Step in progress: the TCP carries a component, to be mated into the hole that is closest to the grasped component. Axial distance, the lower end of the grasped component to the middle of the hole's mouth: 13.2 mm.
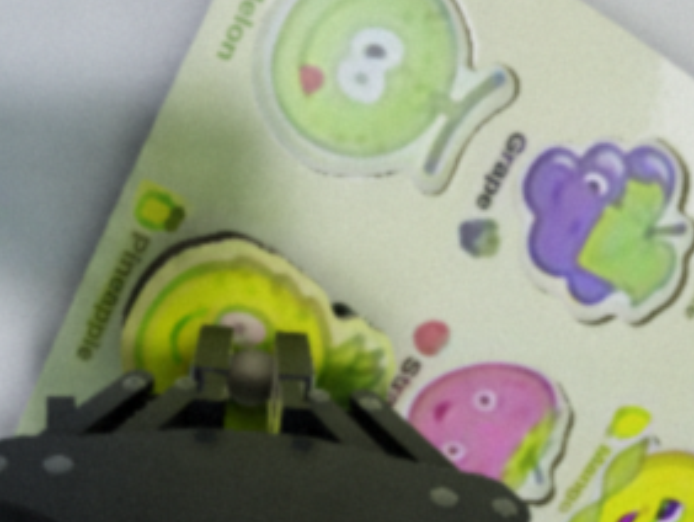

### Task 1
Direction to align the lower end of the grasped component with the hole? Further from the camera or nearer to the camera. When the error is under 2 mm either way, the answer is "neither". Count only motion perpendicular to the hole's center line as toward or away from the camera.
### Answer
neither
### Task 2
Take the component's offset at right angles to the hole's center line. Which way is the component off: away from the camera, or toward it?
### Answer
toward
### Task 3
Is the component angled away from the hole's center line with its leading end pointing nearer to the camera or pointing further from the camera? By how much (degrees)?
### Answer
further, 2°
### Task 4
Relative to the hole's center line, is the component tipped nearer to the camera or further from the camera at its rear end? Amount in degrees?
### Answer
nearer, 2°
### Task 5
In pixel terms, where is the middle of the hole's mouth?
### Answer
(247,348)
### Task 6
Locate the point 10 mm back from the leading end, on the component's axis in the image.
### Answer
(258,375)
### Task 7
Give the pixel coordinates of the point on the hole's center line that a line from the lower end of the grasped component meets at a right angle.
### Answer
(247,366)
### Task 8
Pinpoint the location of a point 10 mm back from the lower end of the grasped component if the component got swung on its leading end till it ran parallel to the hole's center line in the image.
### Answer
(258,377)
